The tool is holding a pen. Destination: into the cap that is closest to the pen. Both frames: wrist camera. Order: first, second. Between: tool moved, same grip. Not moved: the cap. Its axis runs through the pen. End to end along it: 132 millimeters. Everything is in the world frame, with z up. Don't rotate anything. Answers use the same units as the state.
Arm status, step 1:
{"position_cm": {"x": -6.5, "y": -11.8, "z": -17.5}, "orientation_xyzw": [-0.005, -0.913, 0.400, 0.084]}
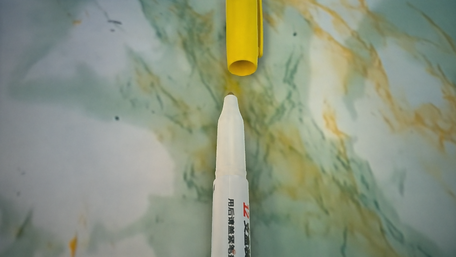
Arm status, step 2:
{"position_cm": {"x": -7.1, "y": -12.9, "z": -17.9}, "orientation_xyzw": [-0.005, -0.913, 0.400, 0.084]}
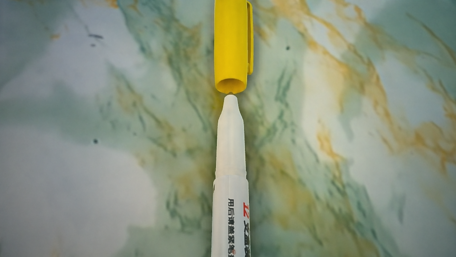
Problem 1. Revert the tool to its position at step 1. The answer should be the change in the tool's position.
{"x": 0.6, "y": 1.1, "z": 0.4}
